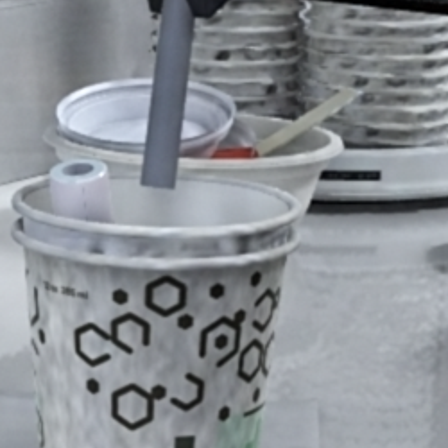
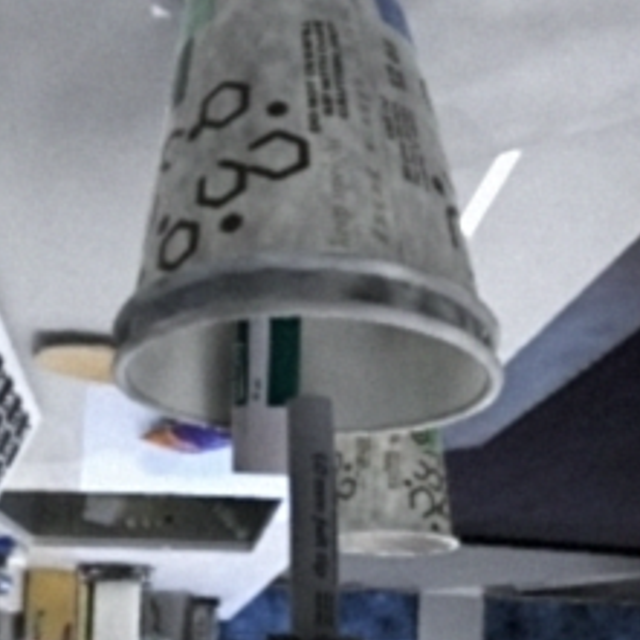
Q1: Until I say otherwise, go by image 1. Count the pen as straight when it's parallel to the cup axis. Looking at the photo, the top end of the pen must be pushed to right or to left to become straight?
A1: left
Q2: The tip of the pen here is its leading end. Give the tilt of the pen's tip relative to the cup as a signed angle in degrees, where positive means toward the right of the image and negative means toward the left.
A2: -5°
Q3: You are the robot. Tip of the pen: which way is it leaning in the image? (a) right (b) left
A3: b
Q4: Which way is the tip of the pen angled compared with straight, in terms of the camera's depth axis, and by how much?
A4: Toward the camera, 7°
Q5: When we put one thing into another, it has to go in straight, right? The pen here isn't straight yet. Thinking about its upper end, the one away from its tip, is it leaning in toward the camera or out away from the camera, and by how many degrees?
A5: Out away from the camera, 7 degrees.
